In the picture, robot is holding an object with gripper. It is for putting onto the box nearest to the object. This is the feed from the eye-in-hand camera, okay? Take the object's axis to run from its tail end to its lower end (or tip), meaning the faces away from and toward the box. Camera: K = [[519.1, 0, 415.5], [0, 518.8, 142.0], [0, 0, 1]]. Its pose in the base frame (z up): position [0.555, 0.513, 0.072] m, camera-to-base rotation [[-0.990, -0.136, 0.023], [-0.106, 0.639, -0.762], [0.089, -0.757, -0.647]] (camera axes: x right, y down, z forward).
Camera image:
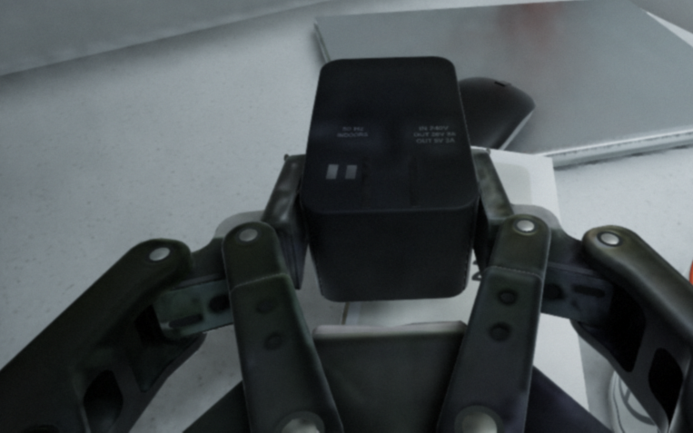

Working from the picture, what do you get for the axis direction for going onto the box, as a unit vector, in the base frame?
[0.00, 0.00, -1.00]
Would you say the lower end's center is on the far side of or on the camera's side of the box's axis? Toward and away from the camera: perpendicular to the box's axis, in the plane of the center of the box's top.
camera's side
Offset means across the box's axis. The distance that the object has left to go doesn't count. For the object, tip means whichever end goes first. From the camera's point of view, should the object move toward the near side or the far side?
Toward the far side.
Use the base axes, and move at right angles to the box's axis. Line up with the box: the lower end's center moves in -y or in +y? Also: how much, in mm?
10.2 mm -y
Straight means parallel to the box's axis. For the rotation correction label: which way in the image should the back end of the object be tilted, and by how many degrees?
Right, 4.8°
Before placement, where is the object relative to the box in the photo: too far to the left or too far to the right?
It's too far to the left.
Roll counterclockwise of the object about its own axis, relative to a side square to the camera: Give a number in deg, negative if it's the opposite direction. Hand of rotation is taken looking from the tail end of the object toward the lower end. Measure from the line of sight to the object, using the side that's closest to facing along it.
-0.9
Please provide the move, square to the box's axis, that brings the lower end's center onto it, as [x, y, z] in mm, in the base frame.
[-29.7, -10.2, 0.0]
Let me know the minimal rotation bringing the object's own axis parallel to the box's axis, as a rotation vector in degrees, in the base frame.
[0, -5, 0]
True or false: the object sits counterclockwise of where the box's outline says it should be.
True.
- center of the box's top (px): (463, 248)
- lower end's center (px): (392, 208)
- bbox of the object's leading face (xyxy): [314, 139, 472, 305]
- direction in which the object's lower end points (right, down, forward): [0.00, 0.76, 0.65]
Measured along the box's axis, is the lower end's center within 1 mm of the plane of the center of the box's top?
no
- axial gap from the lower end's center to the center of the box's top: 28.7 mm
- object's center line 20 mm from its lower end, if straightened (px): (395, 168)
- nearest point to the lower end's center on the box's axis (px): (475, 199)
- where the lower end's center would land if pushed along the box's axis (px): (387, 258)
